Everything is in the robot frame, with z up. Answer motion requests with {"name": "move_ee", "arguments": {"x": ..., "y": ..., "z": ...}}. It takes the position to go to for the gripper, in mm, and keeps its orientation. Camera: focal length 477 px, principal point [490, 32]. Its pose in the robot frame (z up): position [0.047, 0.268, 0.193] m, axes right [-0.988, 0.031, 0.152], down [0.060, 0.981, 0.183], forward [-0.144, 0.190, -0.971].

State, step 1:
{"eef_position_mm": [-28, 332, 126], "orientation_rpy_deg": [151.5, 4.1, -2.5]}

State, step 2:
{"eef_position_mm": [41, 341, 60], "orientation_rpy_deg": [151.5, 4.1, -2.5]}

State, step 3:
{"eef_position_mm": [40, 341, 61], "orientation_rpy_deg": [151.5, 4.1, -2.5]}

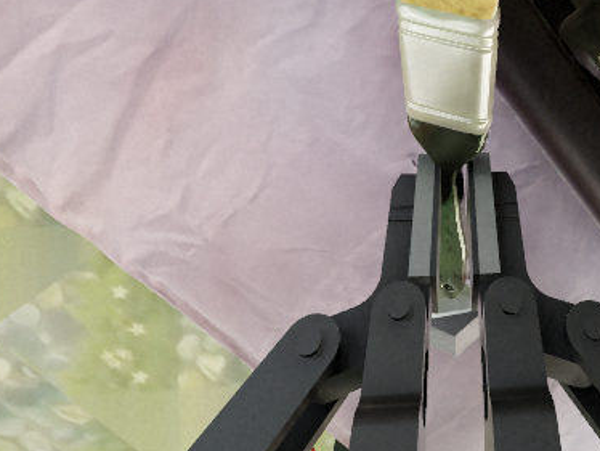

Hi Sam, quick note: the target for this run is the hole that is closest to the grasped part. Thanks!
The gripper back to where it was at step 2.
{"name": "move_ee", "arguments": {"x": 41, "y": 341, "z": 60}}

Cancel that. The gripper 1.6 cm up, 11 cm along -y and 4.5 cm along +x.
{"name": "move_ee", "arguments": {"x": 85, "y": 231, "z": 77}}
